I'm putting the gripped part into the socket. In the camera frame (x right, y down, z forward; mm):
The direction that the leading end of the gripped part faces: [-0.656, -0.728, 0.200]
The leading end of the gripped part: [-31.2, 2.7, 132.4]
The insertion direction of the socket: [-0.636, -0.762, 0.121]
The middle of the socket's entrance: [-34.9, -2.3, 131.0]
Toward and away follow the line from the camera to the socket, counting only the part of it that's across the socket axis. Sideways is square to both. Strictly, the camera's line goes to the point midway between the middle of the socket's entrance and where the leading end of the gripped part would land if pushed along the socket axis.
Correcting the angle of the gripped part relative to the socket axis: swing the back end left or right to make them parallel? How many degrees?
1° left
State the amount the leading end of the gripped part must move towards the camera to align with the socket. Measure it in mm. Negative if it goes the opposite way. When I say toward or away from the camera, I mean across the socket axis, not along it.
2
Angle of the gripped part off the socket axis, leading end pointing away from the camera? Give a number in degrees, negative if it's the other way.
5
